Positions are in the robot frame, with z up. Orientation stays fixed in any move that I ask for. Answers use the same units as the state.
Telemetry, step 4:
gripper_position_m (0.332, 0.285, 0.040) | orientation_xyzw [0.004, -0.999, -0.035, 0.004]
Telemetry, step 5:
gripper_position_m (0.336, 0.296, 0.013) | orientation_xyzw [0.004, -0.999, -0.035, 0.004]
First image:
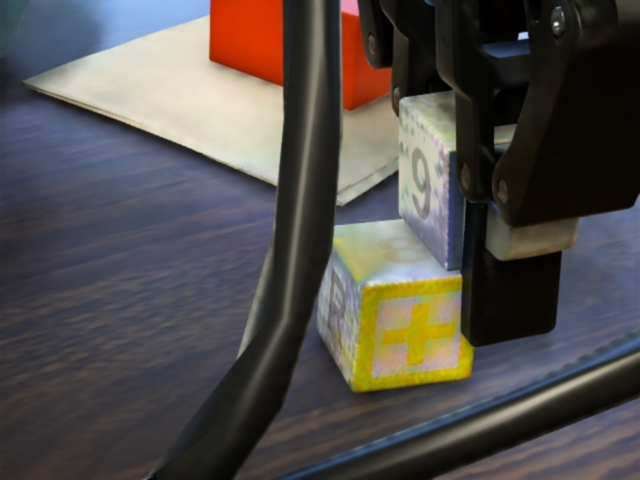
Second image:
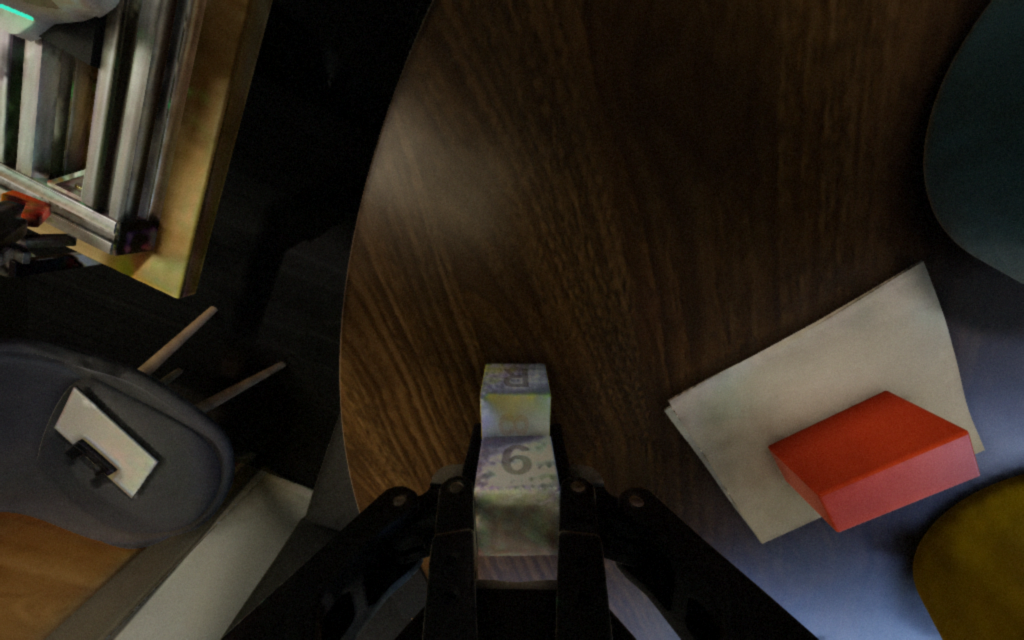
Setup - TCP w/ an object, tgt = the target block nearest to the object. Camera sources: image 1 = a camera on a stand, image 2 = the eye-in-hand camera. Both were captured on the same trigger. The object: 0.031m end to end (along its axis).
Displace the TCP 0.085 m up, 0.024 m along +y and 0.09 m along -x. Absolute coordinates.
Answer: (0.246, 0.320, 0.098)
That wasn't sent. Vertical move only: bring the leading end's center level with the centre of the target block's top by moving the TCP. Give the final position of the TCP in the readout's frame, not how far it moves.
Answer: (0.336, 0.296, 0.011)
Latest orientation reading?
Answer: [0.004, -0.999, -0.035, 0.004]
